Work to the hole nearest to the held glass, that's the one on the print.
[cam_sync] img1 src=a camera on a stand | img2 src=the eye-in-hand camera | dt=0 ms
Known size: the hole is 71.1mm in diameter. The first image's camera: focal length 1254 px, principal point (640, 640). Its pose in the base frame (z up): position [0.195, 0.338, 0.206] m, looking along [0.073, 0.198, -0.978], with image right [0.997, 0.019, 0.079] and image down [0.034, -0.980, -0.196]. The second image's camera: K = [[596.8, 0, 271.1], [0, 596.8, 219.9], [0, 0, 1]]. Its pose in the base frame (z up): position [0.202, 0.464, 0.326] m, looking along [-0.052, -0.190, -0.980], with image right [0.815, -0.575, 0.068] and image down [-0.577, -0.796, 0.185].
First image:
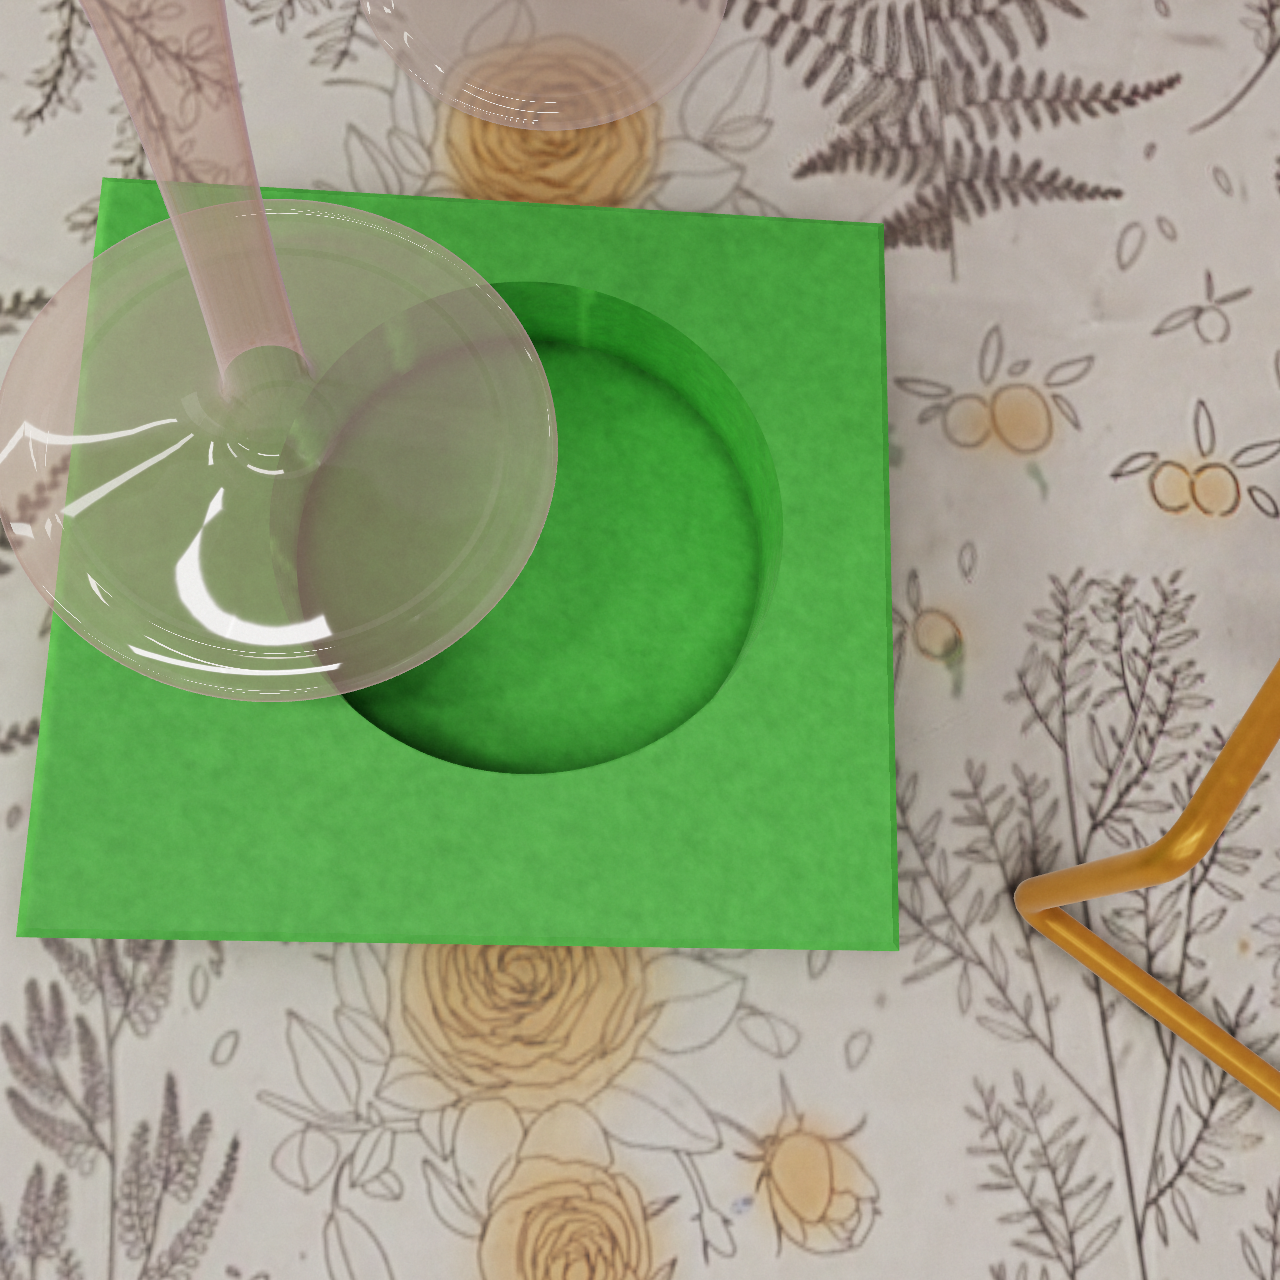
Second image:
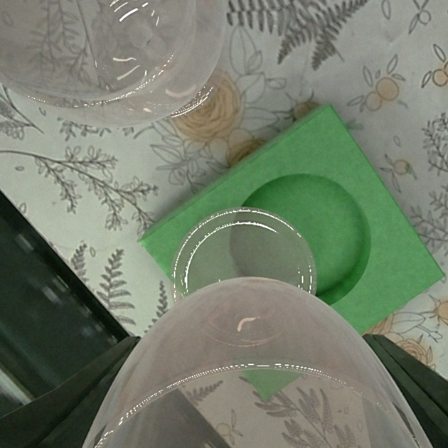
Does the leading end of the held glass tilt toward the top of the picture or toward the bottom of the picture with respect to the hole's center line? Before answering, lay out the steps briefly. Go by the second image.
Leading end at (243, 279)
50 mm back along its center line: (245, 301)
If it were straight, that would be at (246, 315)
The difference has a component of 14.1 px toward the top of the picture
At about 2.41 px/mm, that's 14.1 / 2.41 = 5.9 mm
Its back end leans asin(5.9 / 50) = 7° that way, so its leading end points toward the bottom of the picture
Answer: Down
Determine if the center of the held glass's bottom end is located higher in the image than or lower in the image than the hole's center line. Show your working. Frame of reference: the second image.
Leading end at (243, 279), hole at (300, 244)
Gap along the axis ≈ 12.3 mm
Pushed straight in, it lands at (243, 272)
Its miss has a component of 27.1 px toward the bottom of the picture
Scale that way ≈ 1.95 px/mm
Offset = 27.1 / 1.95 = 13.9 mm
Answer: Lower
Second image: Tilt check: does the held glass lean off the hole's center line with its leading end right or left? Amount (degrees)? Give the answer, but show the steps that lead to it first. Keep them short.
Leading end at (243, 279)
50 mm back along its center line: (245, 301)
If it were straight, that would be at (246, 315)
The difference has a component of 1.6 px left
At about 2.53 px/mm, that's 1.6 / 2.53 = 0.6 mm
Its back end leans asin(0.6 / 50) = 1° that way, so its leading end points right
Answer: 1° right
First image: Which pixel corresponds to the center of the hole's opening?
(530, 518)
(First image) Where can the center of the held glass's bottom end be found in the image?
(285, 441)
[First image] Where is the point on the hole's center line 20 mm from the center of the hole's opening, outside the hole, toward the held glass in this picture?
(529, 471)
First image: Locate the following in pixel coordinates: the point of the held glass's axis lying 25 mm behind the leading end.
(256, 340)
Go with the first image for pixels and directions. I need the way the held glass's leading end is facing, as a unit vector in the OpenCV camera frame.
[-0.14, 0.29, 0.95]
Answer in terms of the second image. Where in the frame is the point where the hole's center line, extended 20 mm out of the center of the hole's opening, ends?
(305, 254)
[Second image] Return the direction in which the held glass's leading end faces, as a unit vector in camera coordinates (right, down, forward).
[-0.05, -0.07, 1.00]
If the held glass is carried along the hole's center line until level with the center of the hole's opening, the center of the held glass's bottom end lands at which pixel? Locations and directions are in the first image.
(303, 472)
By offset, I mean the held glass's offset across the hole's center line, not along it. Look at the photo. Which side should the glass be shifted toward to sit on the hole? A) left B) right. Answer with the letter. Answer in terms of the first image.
B
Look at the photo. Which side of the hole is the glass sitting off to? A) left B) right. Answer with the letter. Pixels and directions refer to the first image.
A
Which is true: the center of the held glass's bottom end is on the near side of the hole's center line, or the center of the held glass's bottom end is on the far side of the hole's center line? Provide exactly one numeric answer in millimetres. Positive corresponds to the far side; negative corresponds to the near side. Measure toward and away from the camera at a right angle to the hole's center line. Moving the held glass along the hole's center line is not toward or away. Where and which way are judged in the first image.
+15.2
